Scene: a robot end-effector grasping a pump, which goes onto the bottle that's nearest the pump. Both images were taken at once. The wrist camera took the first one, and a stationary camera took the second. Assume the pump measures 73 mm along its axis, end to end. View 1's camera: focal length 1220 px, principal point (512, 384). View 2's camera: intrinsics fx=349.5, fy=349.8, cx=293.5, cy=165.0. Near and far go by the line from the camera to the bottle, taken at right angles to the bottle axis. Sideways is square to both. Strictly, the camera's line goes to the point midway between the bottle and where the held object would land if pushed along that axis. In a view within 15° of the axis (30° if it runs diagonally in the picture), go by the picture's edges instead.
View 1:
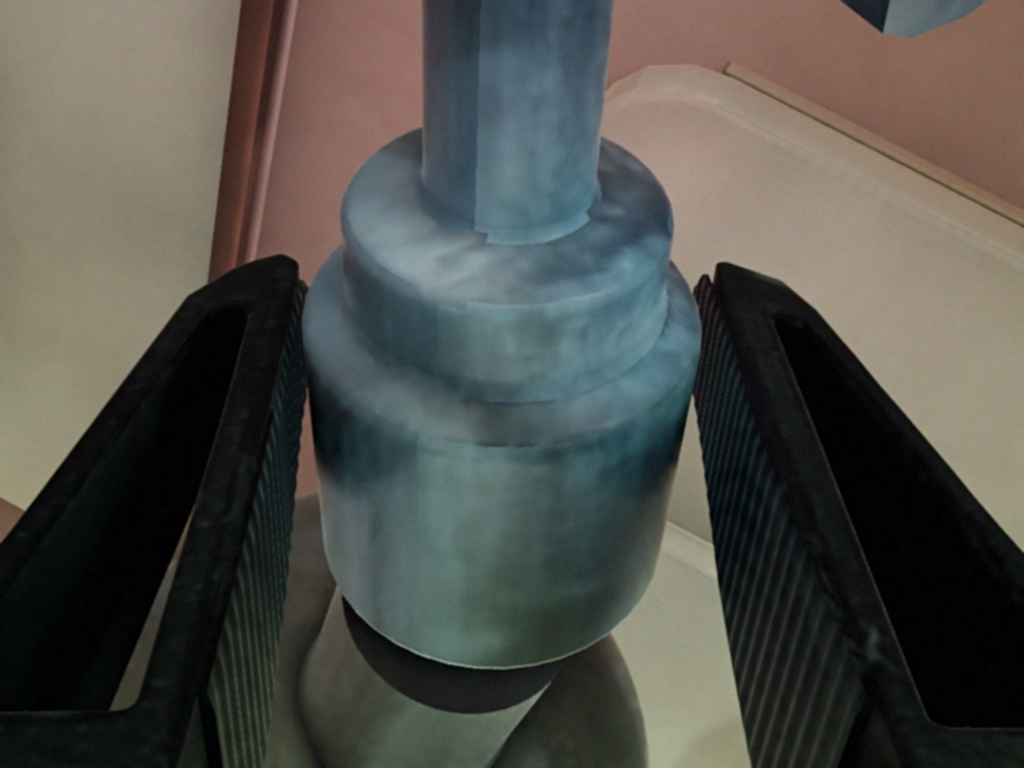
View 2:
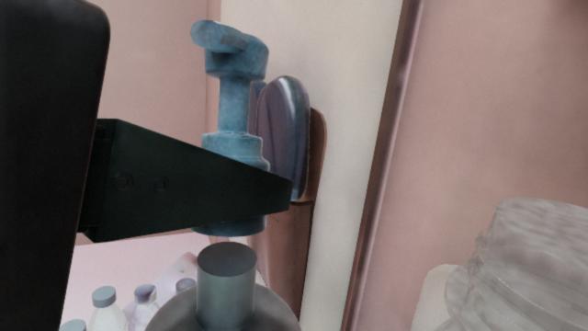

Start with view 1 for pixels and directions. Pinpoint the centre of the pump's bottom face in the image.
(492, 528)
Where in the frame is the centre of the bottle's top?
(462, 595)
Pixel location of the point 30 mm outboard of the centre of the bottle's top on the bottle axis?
(552, 433)
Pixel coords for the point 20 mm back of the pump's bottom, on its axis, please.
(500, 364)
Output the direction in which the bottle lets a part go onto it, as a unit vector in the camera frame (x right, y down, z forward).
[-0.27, 0.56, 0.79]
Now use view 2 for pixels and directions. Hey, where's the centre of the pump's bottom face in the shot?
(228, 227)
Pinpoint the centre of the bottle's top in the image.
(227, 257)
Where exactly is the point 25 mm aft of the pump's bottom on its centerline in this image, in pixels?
(231, 163)
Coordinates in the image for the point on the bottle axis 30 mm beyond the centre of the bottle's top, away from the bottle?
(230, 189)
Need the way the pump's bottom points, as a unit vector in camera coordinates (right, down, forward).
[-0.06, 1.00, 0.06]
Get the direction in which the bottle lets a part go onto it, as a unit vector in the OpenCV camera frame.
[-0.10, 0.93, 0.35]
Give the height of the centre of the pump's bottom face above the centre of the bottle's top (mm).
13.7
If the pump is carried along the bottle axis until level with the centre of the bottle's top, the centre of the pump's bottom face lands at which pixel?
(226, 257)
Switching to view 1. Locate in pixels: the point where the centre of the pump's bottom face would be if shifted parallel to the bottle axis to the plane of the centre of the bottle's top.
(456, 594)
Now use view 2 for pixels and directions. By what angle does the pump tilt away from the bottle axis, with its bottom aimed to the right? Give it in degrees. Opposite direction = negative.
-1
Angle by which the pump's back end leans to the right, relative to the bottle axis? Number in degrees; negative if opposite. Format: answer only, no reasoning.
1
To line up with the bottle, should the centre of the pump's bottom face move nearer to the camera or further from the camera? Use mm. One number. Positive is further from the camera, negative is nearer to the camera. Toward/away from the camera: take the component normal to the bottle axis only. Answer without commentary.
-0.5
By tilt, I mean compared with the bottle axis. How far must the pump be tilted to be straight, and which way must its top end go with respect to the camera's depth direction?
17 degrees, top end toward the camera
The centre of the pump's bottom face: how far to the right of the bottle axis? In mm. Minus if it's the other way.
-0.3
